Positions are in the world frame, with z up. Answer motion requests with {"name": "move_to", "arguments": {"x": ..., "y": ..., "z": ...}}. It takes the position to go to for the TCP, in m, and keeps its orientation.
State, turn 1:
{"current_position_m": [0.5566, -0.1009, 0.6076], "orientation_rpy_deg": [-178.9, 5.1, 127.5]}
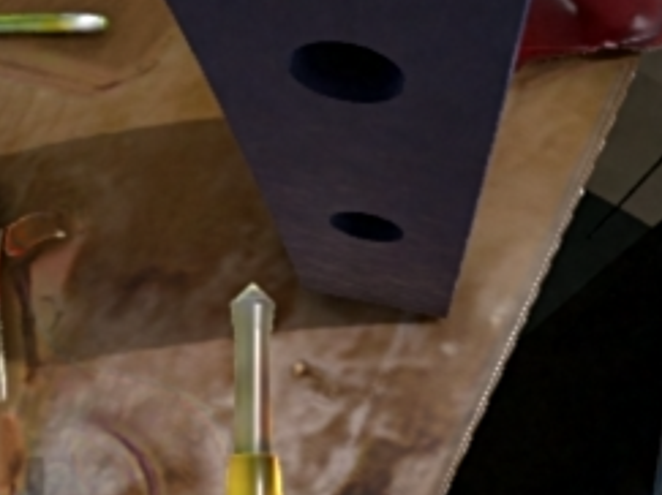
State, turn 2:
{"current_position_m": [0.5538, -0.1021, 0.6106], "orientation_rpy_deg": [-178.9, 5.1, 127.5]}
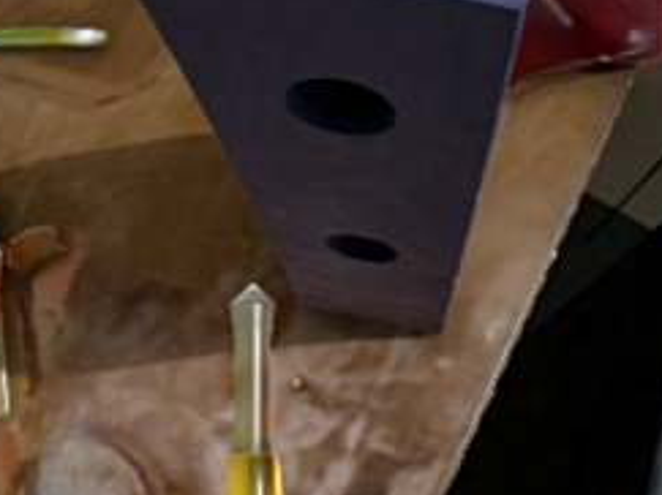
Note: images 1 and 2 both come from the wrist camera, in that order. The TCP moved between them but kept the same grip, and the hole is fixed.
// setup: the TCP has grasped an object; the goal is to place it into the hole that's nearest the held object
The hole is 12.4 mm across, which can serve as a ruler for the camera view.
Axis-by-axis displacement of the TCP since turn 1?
[-0.0028, -0.0012, 0.0030]
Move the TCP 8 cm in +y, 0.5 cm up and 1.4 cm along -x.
{"name": "move_to", "arguments": {"x": 0.5398, "y": -0.0221, "z": 0.6156}}
